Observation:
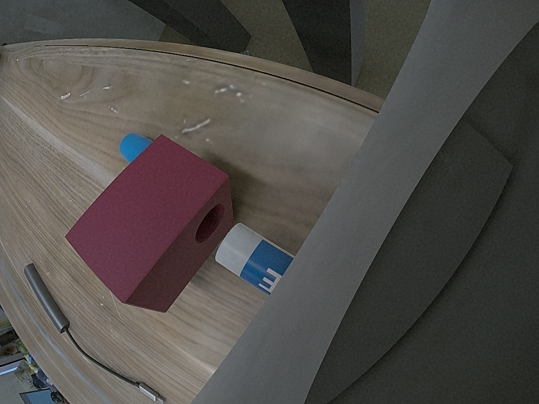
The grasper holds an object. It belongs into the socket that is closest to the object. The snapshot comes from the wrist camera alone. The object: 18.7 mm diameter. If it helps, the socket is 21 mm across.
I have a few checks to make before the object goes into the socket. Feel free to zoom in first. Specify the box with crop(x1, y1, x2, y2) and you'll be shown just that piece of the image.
crop(170, 190, 310, 330)
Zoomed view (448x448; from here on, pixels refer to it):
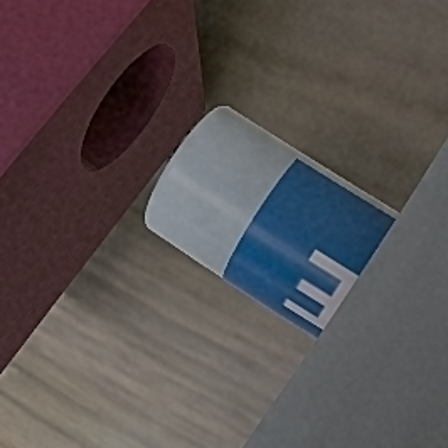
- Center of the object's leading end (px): (185, 165)
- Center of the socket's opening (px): (129, 108)
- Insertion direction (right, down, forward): [-0.84, -0.51, 0.20]
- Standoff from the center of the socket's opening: 13 mm
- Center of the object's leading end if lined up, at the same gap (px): (202, 158)
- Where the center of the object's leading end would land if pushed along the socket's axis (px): (109, 112)
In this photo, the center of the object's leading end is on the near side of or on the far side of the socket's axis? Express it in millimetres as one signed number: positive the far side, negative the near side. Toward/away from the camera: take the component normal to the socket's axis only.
-5
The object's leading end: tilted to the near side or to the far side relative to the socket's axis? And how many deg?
2° to the near side
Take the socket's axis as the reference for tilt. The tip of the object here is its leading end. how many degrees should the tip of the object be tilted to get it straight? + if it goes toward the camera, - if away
-2°
